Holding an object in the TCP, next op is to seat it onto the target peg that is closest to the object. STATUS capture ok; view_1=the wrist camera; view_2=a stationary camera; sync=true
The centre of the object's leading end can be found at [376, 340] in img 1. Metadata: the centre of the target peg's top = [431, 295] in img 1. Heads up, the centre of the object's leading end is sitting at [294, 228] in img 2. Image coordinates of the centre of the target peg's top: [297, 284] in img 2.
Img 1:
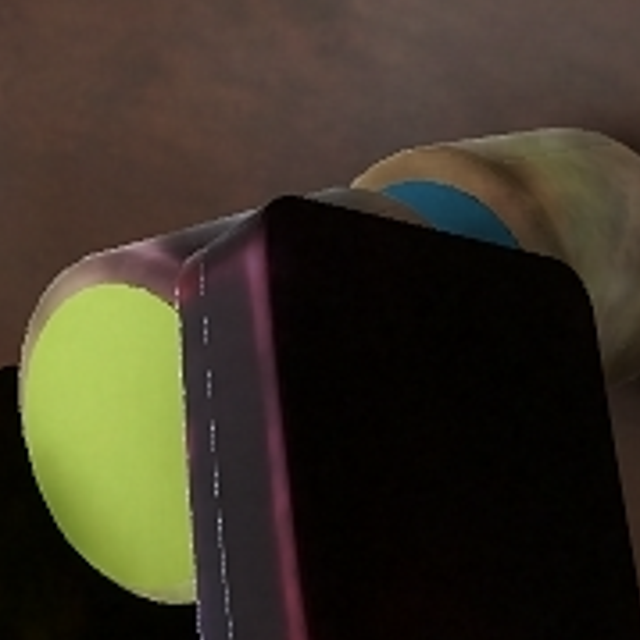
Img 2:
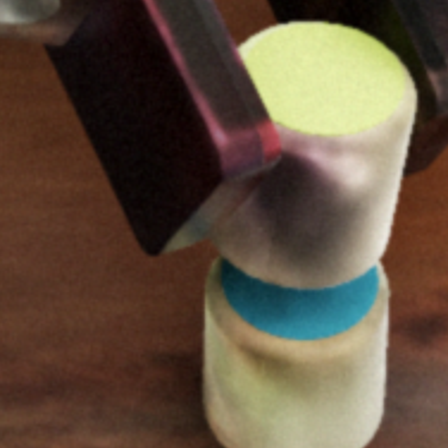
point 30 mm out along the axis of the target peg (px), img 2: [304, 79]
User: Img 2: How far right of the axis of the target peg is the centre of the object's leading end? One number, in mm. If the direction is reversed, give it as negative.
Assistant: -0.5
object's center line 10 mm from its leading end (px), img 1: [256, 385]
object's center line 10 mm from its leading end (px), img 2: [309, 152]
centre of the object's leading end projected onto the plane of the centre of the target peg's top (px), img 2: [292, 272]
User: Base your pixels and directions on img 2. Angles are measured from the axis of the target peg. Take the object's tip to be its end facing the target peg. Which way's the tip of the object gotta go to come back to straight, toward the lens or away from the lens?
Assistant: Away
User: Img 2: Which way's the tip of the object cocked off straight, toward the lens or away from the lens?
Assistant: Toward
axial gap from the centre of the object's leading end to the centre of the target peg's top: 6.6 mm
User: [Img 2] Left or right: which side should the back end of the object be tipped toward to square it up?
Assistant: Left
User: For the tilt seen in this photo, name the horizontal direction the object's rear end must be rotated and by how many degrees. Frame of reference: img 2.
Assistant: Left, 7°
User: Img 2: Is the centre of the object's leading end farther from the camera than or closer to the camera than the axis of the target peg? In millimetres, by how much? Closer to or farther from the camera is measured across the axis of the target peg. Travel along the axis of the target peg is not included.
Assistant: 1.6 mm farther
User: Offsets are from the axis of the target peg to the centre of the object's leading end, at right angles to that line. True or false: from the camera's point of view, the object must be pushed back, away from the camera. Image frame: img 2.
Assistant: False
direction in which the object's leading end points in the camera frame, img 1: [0.62, -0.13, 0.77]
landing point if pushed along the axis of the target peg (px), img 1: [436, 323]
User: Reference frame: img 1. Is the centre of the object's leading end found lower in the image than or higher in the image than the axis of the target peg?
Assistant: lower
